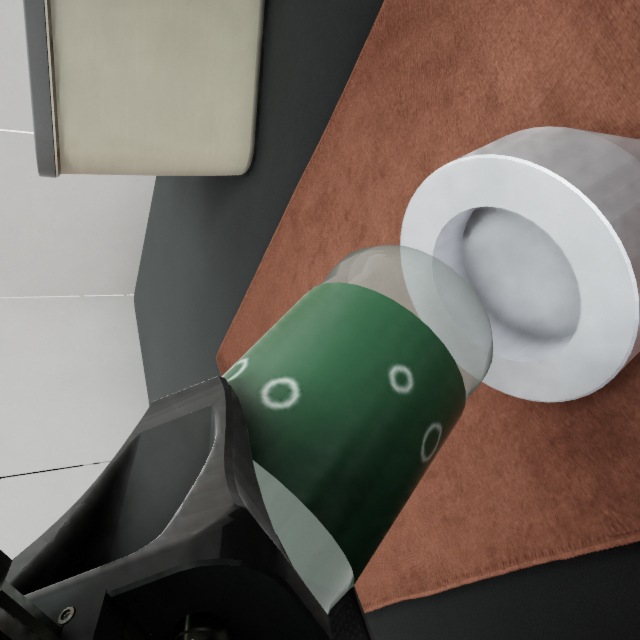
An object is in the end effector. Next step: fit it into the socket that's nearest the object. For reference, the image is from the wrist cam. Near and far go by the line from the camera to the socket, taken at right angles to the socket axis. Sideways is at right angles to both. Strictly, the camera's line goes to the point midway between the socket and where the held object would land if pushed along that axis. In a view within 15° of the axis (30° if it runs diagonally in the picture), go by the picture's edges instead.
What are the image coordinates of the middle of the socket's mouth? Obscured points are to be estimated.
(498, 287)
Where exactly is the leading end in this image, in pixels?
(414, 313)
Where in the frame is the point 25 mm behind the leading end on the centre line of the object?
(376, 359)
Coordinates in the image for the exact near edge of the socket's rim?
(560, 247)
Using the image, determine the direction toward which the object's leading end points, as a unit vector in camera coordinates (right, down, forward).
[0.58, -0.61, 0.53]
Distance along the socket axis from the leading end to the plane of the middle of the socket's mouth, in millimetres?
35.9 mm
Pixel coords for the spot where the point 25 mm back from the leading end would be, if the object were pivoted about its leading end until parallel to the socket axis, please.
(364, 346)
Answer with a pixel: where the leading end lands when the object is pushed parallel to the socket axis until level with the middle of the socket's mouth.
(477, 272)
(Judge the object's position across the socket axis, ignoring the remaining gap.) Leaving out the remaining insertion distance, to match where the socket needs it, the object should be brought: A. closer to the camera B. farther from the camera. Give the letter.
A
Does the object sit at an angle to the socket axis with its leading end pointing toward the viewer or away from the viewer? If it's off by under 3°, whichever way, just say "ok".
ok
